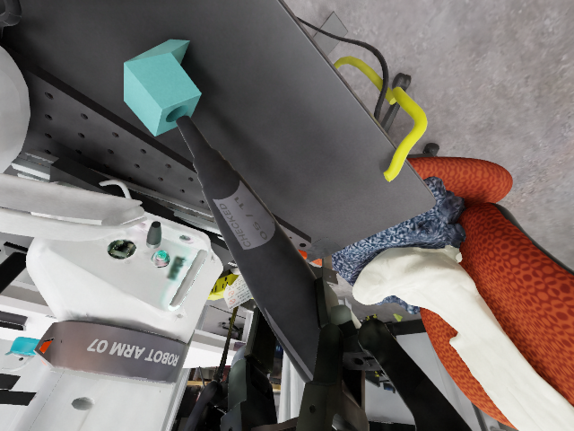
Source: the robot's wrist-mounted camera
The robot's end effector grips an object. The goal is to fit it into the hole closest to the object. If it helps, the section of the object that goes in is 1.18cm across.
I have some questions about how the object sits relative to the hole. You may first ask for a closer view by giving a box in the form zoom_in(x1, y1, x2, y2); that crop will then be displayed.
zoom_in(140, 90, 240, 190)
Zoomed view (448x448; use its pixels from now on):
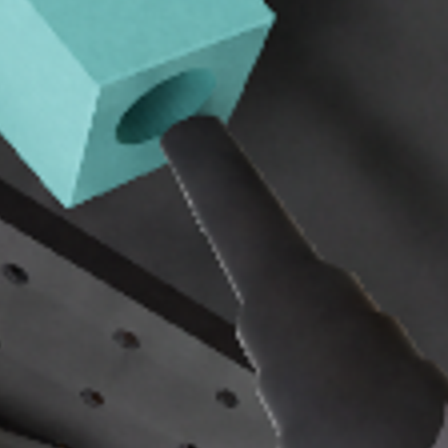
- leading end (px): [192, 135]
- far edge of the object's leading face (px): [203, 150]
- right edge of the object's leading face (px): [222, 119]
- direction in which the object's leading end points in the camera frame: [-0.51, -0.86, -0.06]
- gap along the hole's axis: 4.8 mm
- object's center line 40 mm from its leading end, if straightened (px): [367, 352]
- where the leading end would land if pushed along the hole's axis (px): [169, 107]
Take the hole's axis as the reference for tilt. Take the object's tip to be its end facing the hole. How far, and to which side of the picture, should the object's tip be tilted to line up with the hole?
7.6° to the left
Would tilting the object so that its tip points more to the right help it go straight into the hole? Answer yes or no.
no
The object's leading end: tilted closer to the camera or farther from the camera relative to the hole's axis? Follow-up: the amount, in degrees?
farther, 10.8°
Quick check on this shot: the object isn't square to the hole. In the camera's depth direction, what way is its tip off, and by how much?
Away from the camera, 10.8°
